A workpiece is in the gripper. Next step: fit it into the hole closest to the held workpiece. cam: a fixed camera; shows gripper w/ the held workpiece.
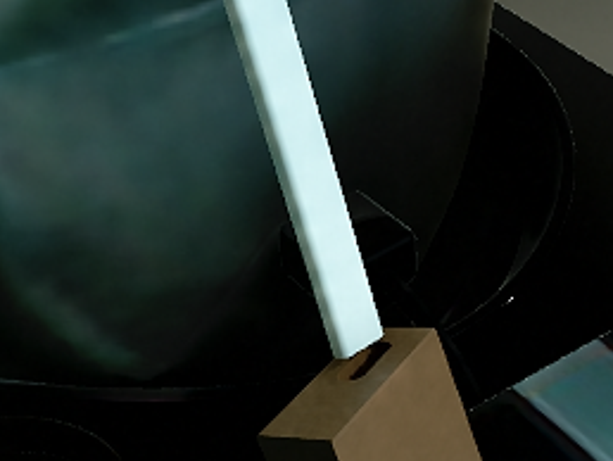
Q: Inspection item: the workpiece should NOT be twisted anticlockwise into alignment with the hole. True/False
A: False
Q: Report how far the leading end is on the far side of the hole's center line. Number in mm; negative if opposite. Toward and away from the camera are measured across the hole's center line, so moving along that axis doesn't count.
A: -0.5
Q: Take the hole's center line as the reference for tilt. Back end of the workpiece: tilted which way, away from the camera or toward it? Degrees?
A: Away from the camera, 6°
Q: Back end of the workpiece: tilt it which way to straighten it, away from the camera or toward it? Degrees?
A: Toward the camera, 6°
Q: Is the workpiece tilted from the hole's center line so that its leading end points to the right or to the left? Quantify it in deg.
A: Left, 4°
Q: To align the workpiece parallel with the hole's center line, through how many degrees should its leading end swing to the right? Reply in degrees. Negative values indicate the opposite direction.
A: +4
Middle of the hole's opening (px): [364, 360]
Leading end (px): [358, 345]
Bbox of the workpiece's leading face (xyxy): [334, 332, 383, 358]
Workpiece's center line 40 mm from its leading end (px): [271, 54]
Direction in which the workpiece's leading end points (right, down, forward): [0.20, 0.90, 0.38]
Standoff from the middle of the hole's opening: 2.7 mm
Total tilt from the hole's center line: 7°
